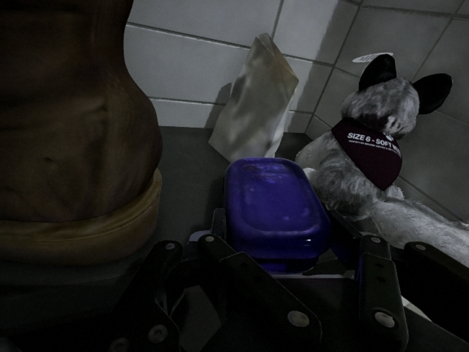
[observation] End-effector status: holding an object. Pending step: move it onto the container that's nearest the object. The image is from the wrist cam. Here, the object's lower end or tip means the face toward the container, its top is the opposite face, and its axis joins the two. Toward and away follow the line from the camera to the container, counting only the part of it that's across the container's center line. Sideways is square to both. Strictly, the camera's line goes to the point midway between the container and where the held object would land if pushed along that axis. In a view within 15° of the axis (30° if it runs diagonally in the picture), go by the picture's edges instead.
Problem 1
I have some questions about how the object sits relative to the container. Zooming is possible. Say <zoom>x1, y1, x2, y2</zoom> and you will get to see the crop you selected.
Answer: <zoom>150, 132, 370, 352</zoom>
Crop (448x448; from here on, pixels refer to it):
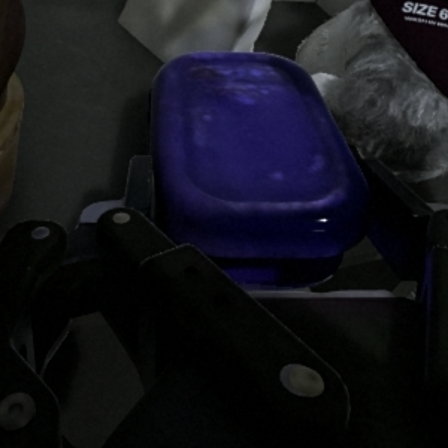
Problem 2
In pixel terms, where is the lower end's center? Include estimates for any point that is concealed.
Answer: x=243, y=137
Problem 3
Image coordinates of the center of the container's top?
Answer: x=234, y=157
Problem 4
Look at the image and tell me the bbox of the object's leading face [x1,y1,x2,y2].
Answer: [148, 66, 369, 257]
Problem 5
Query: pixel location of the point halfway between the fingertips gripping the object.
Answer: x=248, y=172
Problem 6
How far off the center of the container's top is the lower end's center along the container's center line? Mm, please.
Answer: 14.8 mm
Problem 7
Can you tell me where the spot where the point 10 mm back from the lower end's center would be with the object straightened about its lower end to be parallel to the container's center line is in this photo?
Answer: x=251, y=118
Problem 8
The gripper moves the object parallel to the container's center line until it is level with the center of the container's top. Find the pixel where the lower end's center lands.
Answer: x=232, y=164
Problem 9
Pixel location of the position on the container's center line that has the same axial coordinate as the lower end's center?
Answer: x=245, y=130
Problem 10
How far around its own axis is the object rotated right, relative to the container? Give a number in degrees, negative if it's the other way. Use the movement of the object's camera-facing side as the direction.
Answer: -1
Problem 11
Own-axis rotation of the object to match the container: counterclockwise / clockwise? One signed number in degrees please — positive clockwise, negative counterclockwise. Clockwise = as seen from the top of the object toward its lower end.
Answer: -1
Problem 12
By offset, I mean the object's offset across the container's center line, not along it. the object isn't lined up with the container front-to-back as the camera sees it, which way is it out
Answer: forward, toward the camera
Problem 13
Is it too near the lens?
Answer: Yes
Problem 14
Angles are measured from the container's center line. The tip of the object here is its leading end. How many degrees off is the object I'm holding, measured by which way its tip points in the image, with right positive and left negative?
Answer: 12°
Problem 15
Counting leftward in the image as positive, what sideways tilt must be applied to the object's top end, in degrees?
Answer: -12°
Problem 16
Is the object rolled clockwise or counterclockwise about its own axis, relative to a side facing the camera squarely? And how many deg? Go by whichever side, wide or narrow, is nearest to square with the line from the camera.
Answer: 13 deg counterclockwise
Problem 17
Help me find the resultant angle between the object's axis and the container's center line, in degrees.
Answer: 12
